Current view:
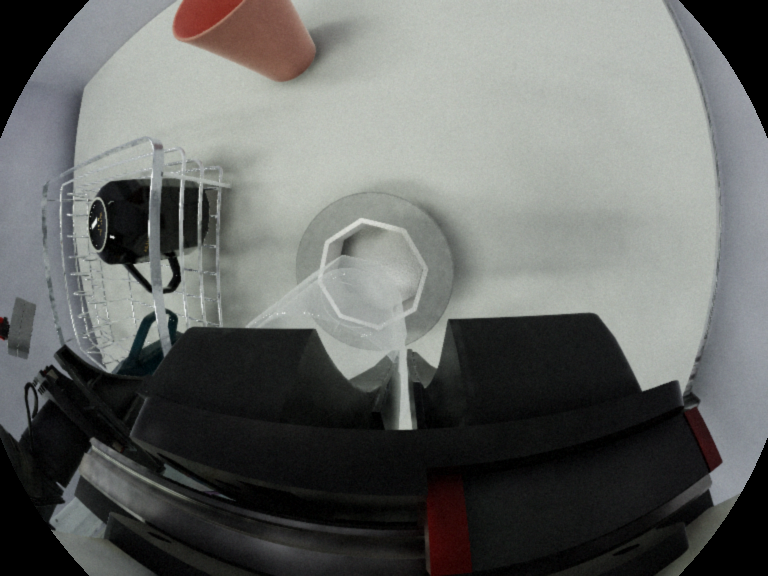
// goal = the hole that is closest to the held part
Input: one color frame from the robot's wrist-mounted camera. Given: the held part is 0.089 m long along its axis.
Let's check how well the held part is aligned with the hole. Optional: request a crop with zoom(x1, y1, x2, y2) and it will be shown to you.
zoom(240, 190, 450, 400)
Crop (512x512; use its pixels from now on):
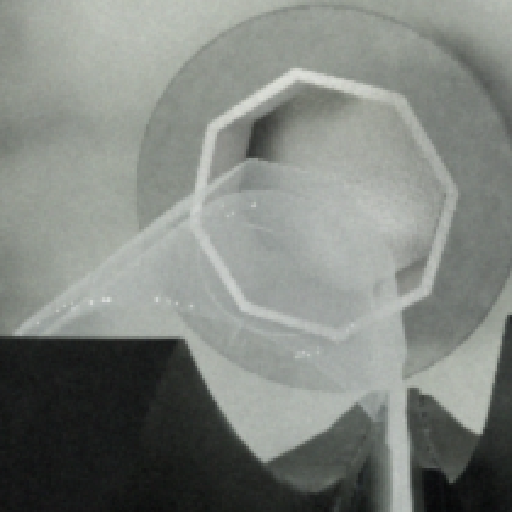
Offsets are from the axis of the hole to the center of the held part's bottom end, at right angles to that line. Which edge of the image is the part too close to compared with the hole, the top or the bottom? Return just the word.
bottom
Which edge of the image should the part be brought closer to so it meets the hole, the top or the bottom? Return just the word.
top
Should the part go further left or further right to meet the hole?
right
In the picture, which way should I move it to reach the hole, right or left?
right
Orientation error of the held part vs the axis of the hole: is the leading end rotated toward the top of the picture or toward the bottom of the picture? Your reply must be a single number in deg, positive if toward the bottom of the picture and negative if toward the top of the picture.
-12
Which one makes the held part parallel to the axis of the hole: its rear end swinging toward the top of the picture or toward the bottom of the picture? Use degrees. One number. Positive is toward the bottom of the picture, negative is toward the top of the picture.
-12
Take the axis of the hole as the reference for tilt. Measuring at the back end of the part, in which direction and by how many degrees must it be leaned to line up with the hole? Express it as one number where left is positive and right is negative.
+4°
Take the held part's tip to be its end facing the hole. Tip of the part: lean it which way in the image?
Right
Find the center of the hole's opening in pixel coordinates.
(317, 208)
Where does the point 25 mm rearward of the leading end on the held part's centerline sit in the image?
(258, 311)
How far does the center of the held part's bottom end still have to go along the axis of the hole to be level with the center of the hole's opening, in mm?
Unclear at this size: roughly 11 to 33 mm. A closer look would settle it.
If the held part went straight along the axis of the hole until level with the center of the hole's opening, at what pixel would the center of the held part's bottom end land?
(291, 250)
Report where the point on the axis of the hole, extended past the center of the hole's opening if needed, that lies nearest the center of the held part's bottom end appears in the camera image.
(304, 220)
